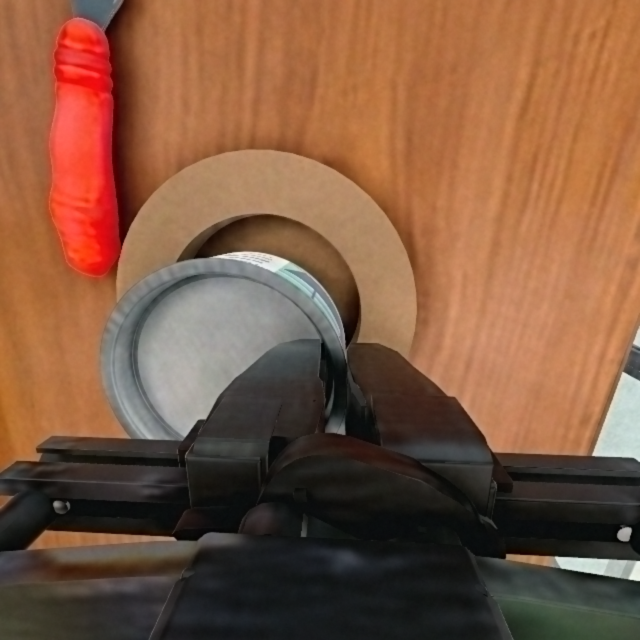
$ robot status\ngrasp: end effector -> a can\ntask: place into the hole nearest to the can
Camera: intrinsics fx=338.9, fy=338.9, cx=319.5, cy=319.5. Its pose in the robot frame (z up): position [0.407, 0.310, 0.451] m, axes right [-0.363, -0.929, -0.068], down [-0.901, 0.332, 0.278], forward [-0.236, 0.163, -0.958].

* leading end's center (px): [252, 344]
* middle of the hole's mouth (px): [262, 315]
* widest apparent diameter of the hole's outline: 198 px
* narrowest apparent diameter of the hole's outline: 185 px
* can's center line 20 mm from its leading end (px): [235, 367]
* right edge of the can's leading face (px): [345, 346]
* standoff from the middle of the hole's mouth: 1.9 mm
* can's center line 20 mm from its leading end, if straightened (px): [235, 368]
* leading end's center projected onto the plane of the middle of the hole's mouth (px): [254, 342]
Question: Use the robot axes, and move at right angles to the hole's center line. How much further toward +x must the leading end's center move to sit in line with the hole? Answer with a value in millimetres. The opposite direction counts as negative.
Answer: +8.1
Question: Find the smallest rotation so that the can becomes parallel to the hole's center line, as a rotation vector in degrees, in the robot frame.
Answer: [0, 0, 0]
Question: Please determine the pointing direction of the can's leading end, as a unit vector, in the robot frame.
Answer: [0.00, 0.00, -1.00]
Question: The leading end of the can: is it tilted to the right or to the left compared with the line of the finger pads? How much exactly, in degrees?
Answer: right, 1°
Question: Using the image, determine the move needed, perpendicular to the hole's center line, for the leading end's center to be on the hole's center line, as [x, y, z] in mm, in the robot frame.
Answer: [8.1, -7.0, 0.0]
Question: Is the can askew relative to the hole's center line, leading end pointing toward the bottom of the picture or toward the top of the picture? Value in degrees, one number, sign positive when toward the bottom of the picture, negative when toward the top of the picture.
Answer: 0
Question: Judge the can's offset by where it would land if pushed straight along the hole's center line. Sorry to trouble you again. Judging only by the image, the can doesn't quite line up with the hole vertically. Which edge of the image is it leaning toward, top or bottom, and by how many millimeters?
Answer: Bottom, 10.1 mm
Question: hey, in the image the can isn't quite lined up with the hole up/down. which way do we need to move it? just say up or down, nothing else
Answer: up
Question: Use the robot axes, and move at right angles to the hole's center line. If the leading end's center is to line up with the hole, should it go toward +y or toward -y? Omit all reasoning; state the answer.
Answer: -y
